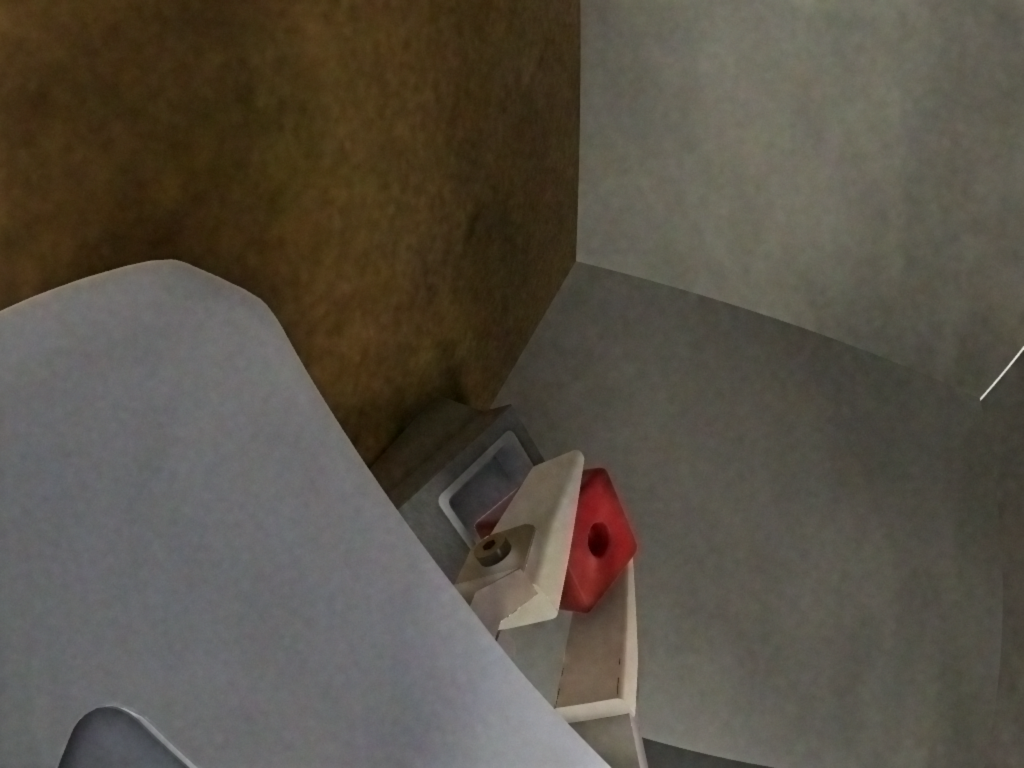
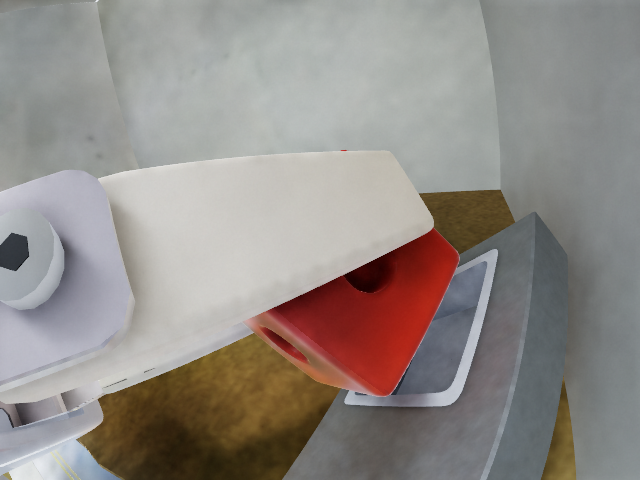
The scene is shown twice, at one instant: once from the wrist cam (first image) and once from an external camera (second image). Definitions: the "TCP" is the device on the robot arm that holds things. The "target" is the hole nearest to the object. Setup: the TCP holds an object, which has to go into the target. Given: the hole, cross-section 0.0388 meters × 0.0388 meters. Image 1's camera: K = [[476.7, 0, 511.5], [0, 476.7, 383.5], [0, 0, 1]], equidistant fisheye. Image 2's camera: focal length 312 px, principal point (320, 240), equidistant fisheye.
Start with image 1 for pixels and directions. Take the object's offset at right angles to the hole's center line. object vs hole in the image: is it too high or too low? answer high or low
low
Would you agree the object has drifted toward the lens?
Yes
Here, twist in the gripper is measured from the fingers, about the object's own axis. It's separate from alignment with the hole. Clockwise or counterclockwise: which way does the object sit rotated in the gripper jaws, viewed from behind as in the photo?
Clockwise
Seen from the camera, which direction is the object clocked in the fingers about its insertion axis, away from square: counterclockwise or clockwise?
clockwise
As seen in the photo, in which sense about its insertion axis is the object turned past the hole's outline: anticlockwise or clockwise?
clockwise
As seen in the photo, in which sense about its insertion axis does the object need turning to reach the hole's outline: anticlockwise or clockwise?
anticlockwise
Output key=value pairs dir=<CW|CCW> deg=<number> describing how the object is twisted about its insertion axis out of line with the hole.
dir=CW deg=8
